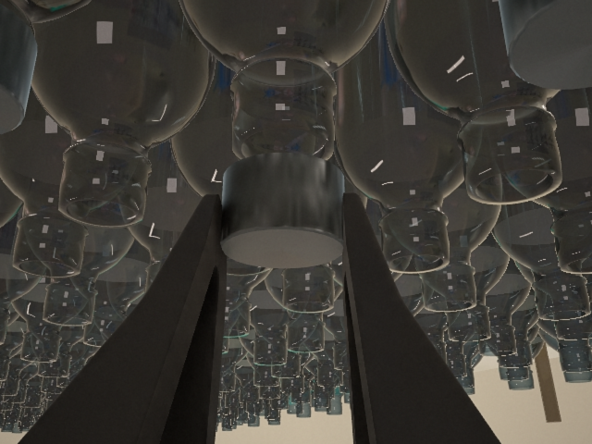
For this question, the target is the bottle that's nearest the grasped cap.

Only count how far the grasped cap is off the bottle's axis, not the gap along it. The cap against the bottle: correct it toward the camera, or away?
away
